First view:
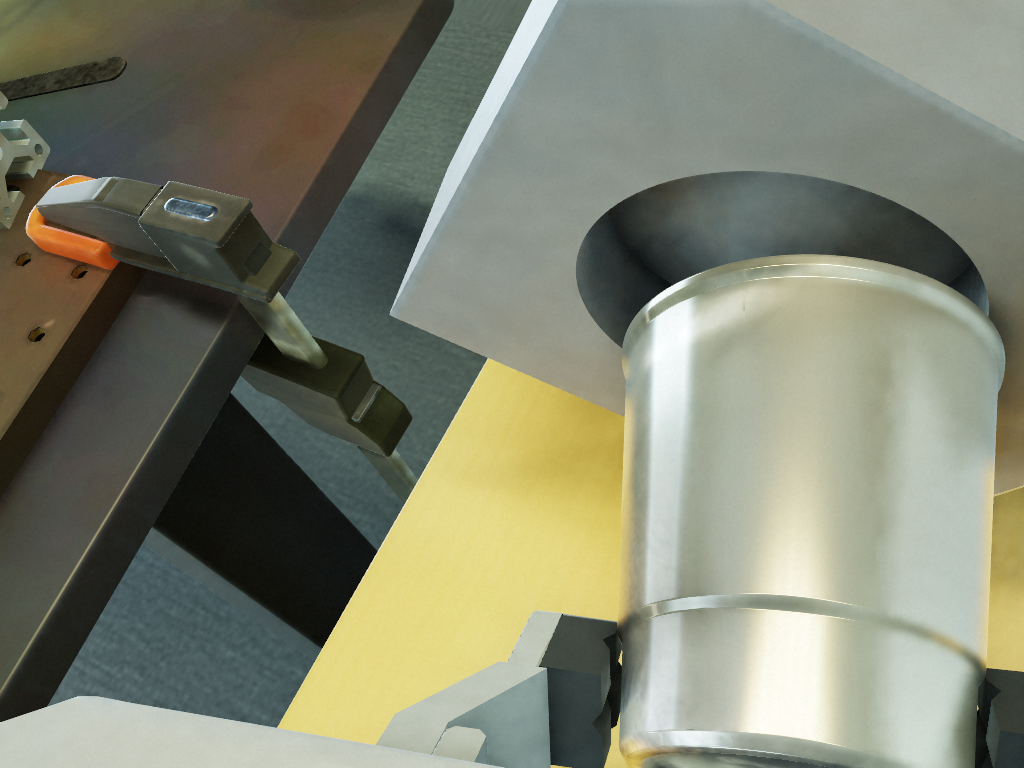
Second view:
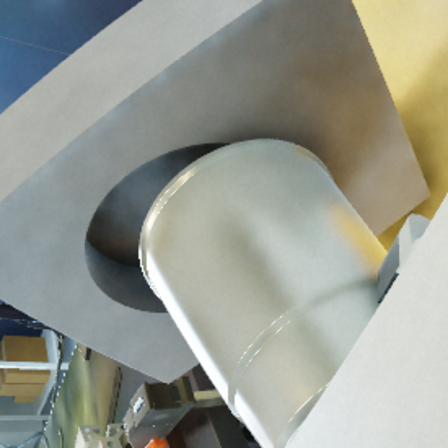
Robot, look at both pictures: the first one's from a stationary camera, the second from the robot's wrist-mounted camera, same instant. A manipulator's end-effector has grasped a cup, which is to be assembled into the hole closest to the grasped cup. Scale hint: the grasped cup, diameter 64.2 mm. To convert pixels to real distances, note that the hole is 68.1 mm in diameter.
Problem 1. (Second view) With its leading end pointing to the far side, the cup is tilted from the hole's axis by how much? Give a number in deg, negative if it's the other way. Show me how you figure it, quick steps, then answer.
If it were straight, the cup would be seen about 49° from end-on
It's seen about 44° from end-on
Its back end leans 49 - 44 = 5° to the near side, so its leading end points to the far side
So: +5

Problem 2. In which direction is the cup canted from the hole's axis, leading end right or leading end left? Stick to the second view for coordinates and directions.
Left

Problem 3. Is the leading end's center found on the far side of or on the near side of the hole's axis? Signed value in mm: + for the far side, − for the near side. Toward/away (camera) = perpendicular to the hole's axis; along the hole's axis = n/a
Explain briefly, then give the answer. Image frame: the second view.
The second view: leading end at [242, 233], hole at [196, 238]
The first view: leading end at [802, 367], hole at [768, 308]
Let g be the gap along the axis, d the offset away from the second view's camera, and s the offset to the right in the second view
s ≈ 13.0 mm
In the second view it looks 4.5 mm out along the axis: 0.74 g + 0.67 d - 0.04 s = 4.5
In the first view it looks 7.8 mm across the axis (right is positive): -0.66 d + 0.75 s = 7.8
Solving: g = 4.1 mm, d = 3.0 mm
So: +3.0

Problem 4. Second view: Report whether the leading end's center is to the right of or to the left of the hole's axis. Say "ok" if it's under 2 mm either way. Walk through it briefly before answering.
Leading end at [242, 233], hole at [196, 238]
Gap along the axis ≈ 3.9 mm
Pushed straight in, it lands at [237, 224]
Its miss has a component of 42.7 px right
Scale that way ≈ 3.28 px/mm
Offset = 42.7 / 3.28 = 13.0 mm
So: Right

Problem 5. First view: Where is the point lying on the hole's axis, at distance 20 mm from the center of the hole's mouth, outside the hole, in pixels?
[749, 408]

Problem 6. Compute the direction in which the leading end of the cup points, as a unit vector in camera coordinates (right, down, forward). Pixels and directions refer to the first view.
[0.18, -0.85, 0.50]

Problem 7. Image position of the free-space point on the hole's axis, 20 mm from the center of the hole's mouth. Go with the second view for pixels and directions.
[220, 287]

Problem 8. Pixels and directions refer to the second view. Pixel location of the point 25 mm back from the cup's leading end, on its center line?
[279, 287]

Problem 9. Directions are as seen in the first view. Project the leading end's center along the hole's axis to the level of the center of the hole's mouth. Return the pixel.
[805, 348]
